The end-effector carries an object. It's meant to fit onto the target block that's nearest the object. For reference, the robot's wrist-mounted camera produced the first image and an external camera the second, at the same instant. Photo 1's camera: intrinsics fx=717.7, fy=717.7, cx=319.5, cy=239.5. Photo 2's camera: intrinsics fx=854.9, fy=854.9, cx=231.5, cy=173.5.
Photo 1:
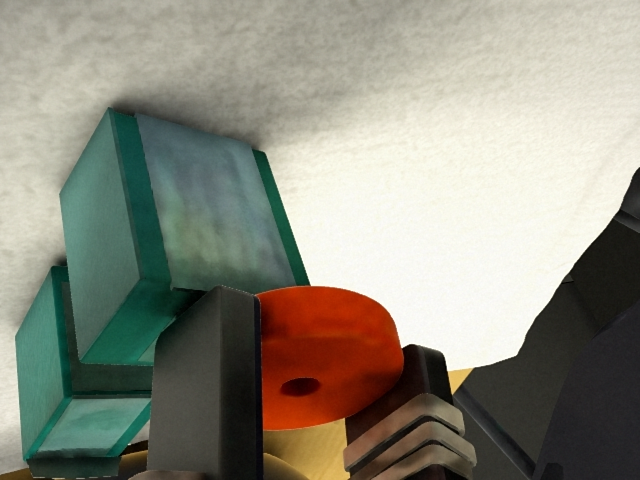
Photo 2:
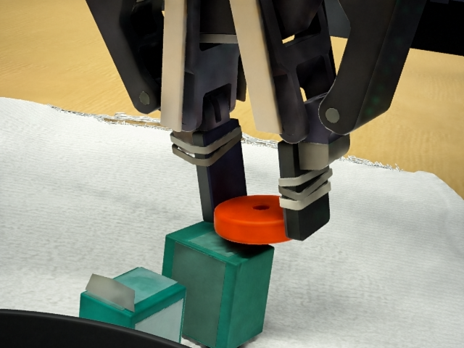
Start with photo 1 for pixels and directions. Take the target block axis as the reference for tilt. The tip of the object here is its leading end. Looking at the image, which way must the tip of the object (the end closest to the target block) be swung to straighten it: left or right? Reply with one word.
left
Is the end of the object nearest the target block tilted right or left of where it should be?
right
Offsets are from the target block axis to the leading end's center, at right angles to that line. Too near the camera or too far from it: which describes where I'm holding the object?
Too far from it.
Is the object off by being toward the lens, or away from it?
Away from the lens, 0.8 mm.
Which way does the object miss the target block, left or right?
right
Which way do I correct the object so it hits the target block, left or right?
left
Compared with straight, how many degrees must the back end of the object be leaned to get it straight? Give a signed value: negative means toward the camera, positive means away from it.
+4°
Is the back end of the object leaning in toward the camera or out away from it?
toward
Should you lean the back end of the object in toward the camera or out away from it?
away
